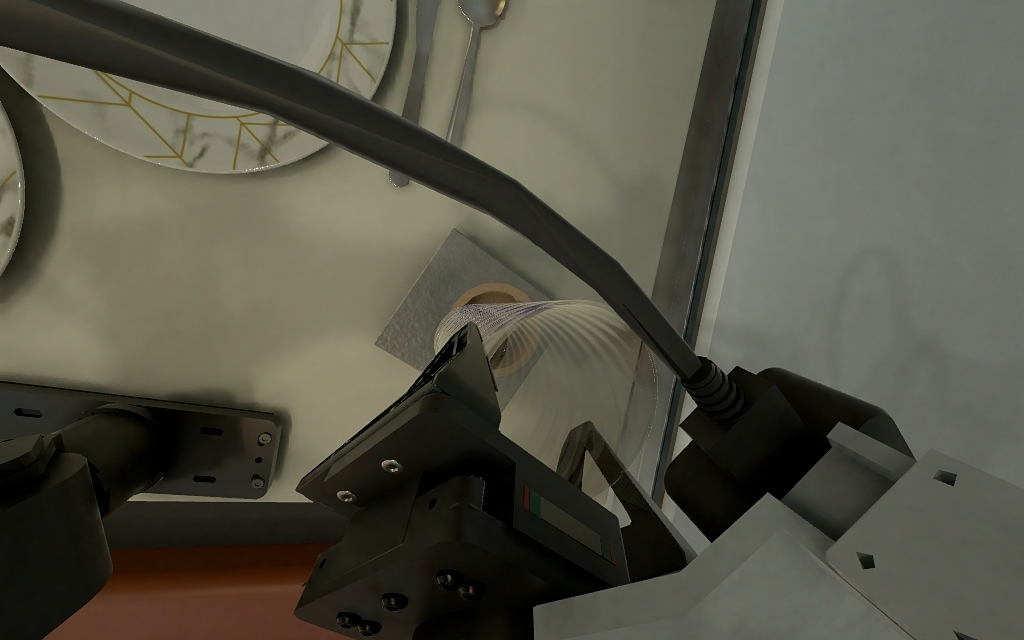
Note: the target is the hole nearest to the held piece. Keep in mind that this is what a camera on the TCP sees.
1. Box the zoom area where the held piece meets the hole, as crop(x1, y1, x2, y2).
crop(330, 180, 630, 480)
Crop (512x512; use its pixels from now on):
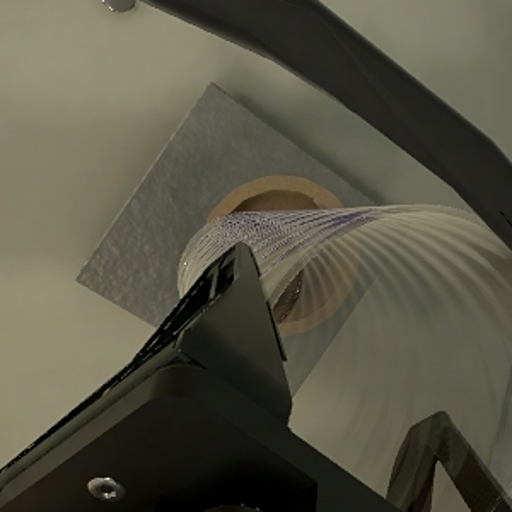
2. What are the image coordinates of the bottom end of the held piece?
(241, 276)
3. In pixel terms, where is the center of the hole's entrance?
(280, 257)
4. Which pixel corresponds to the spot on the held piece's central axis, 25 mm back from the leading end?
(258, 286)
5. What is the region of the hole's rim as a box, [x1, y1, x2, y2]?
[211, 190, 345, 324]
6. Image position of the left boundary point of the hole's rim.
(211, 261)
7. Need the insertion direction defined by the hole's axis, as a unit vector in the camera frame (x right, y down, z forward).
[-0.22, -0.17, 0.96]
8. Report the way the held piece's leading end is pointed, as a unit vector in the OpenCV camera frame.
[-0.37, -0.12, 0.92]
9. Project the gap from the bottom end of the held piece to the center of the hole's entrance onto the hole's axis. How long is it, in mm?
Unclear at this size: probably 3 to 33 mm. A closer look would help.
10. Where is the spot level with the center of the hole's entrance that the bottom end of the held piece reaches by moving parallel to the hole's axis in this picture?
(240, 272)
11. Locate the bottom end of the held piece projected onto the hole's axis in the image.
(283, 261)
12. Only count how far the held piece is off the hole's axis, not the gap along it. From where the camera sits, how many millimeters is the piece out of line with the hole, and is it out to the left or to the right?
18.8 mm, to the left
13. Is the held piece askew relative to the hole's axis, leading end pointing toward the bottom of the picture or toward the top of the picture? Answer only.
Down
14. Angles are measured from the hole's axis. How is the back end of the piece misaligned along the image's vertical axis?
Tilted up
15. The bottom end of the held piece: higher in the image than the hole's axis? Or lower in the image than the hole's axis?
Lower
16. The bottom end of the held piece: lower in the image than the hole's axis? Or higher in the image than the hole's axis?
Lower
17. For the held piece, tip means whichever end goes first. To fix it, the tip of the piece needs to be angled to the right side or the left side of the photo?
It needs to be angled to the right side.
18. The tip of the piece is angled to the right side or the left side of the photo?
It is angled to the left side.
